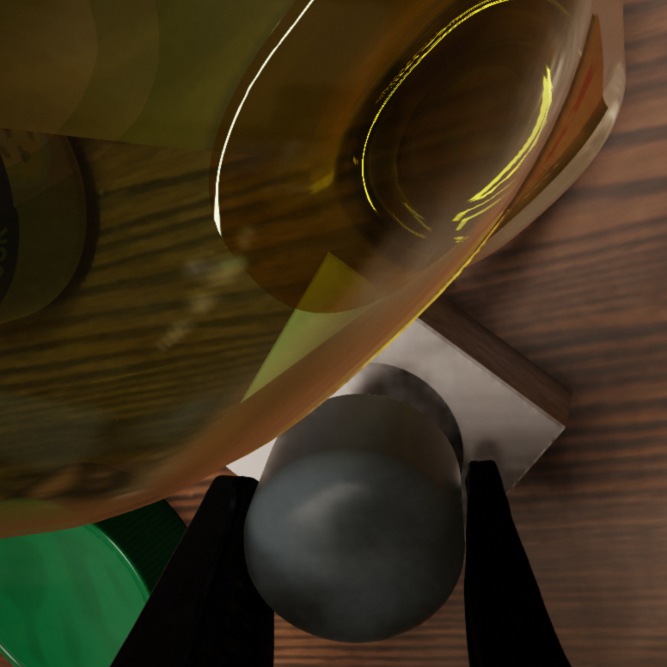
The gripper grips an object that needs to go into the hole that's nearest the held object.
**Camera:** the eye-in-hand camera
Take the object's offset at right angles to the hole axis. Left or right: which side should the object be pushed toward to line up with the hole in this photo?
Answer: left

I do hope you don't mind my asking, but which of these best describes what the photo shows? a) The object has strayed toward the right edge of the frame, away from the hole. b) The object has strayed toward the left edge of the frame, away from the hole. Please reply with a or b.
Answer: a
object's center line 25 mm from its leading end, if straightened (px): (304, 556)
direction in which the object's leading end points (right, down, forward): [0.04, -0.38, 0.93]

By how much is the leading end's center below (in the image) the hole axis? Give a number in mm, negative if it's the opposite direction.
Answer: -3.6

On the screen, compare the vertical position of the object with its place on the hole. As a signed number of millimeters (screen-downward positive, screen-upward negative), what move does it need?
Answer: +3.6 mm
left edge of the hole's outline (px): (296, 437)
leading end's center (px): (363, 482)
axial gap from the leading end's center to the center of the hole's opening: 23.6 mm
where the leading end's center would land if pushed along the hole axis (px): (401, 434)
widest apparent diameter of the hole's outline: 176 px
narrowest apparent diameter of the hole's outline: 153 px
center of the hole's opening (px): (377, 447)
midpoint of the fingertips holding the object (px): (357, 486)
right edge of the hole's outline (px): (463, 457)
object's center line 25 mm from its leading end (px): (349, 571)

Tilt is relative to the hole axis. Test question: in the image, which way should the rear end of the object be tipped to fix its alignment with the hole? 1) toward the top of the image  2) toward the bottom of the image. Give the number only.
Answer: 1

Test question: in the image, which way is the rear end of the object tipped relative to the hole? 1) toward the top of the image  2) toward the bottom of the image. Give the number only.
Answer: 2
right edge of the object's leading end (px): (460, 482)
